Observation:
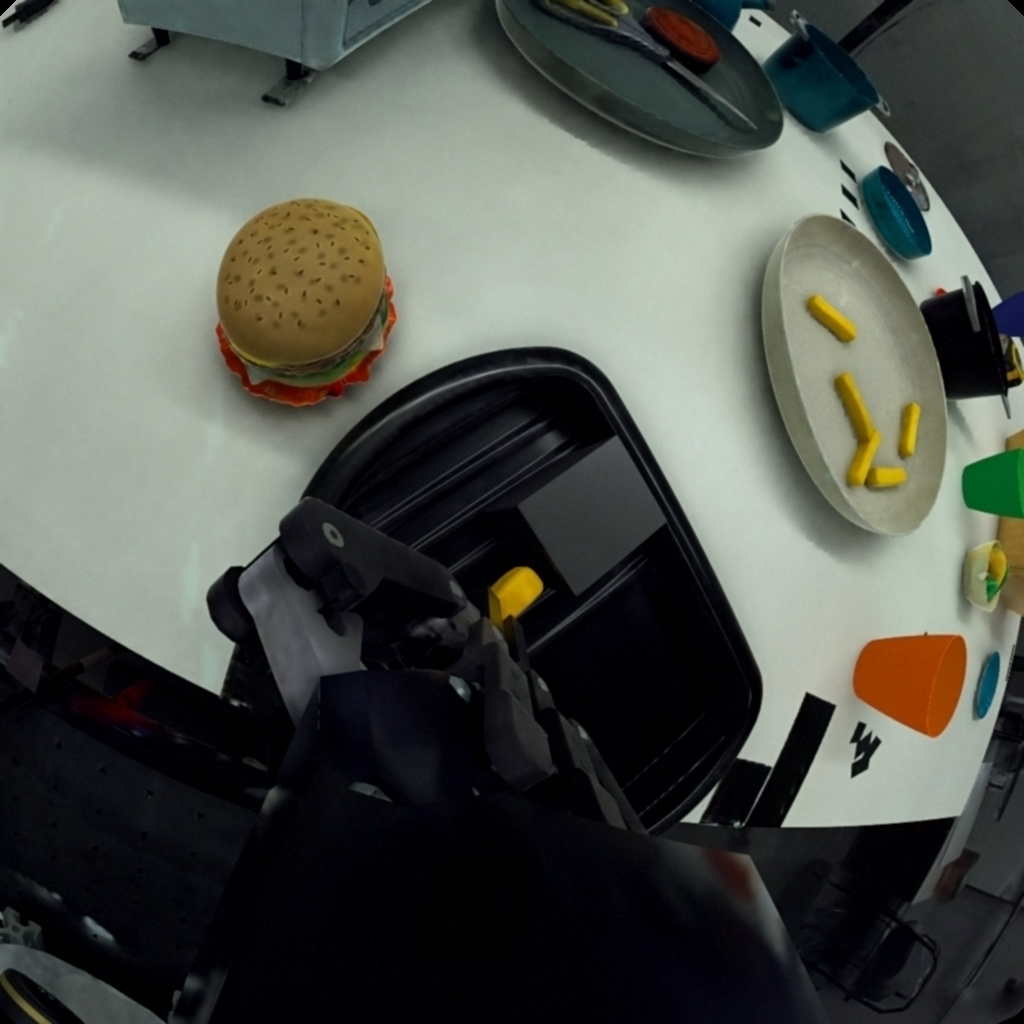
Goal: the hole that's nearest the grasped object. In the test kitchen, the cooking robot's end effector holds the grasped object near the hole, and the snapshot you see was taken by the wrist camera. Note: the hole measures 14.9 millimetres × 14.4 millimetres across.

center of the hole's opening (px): [545, 566]
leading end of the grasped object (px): [534, 574]
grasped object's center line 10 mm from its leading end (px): [514, 592]
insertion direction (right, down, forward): [0.79, -0.56, 0.27]
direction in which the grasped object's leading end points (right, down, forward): [0.72, -0.63, 0.30]
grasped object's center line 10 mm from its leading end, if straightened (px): [512, 590]
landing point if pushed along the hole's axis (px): [545, 565]
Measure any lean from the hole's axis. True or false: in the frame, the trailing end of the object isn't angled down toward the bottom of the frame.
False
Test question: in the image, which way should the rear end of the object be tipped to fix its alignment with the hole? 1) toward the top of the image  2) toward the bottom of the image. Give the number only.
1
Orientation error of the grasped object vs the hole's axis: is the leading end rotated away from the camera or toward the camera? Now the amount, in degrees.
away, 1 deg
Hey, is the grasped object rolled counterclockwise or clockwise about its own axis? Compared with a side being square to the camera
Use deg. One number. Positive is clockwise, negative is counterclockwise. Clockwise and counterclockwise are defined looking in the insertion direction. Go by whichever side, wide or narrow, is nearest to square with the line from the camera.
17
